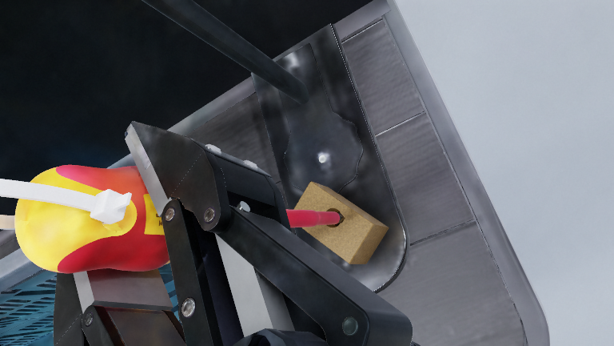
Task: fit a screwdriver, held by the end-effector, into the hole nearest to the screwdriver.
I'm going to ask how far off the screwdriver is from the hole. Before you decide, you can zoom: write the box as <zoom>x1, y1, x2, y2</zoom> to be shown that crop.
<zoom>280, 150, 380, 250</zoom>
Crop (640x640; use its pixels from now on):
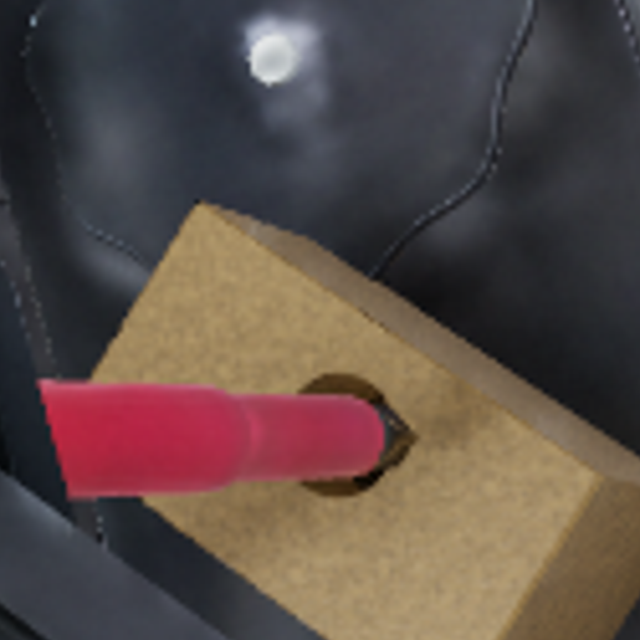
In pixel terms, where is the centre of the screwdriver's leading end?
(412,437)
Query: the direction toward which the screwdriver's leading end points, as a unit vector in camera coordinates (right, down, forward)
[0.44, 0.08, 0.89]
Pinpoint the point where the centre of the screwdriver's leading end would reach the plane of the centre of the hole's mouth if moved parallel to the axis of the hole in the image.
(414,437)
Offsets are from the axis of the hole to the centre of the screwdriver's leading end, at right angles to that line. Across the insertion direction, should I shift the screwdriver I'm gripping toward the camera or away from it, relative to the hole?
I should shift it away from the camera.
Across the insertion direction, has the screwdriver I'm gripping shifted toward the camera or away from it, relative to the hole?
It has shifted toward the camera.
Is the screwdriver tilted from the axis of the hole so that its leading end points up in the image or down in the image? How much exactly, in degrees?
5.2° up
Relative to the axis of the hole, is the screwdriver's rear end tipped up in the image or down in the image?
Down
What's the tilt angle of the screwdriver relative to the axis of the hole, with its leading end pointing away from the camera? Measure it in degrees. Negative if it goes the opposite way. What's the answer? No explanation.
+1.2
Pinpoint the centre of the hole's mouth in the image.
(338,435)
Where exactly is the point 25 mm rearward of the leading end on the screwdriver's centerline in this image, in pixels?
(310,439)
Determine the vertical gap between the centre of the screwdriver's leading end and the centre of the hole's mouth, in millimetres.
0.5
